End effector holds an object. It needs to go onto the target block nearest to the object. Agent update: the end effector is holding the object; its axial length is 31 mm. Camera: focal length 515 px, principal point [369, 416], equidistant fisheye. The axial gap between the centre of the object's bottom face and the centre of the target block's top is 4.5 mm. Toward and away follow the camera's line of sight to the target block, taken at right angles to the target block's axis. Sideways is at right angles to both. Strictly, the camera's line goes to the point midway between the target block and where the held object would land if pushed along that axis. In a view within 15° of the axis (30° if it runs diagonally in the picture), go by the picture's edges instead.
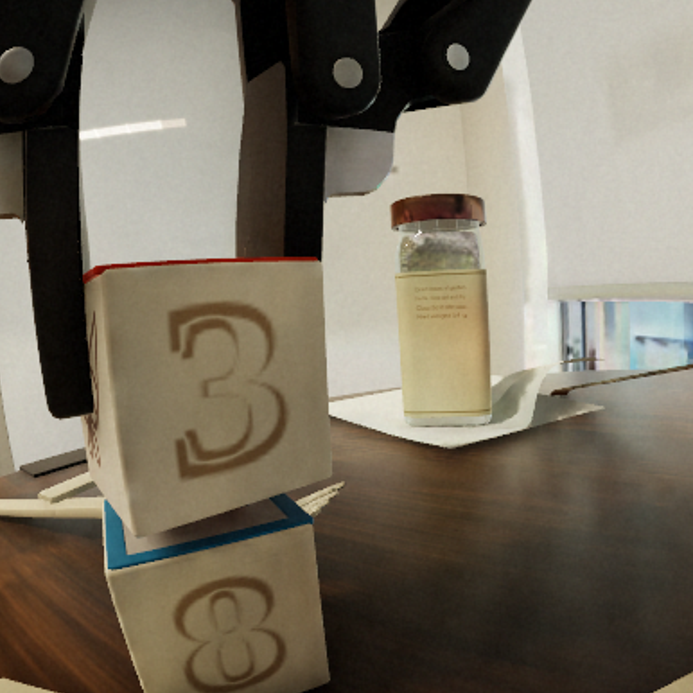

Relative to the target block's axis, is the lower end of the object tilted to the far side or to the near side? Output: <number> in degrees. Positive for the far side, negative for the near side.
1
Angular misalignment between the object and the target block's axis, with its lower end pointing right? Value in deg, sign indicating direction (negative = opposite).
0
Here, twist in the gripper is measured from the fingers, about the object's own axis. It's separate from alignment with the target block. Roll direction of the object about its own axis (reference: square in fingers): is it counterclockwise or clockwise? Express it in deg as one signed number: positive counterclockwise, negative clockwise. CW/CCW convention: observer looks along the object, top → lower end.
10
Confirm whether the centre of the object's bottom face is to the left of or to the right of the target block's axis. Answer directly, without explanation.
Right
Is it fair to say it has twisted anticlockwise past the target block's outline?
Yes
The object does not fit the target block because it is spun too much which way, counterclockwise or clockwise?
counterclockwise
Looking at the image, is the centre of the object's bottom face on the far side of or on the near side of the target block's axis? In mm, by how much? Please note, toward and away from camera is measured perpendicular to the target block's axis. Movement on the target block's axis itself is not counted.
Near side, 0.8 mm
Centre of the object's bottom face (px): [199, 479]
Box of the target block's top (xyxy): [99, 466, 319, 568]
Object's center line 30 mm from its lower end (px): [174, 273]
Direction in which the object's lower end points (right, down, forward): [0.06, 0.97, 0.23]
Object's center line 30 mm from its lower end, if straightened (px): [174, 273]
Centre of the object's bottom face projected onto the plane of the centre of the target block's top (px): [204, 508]
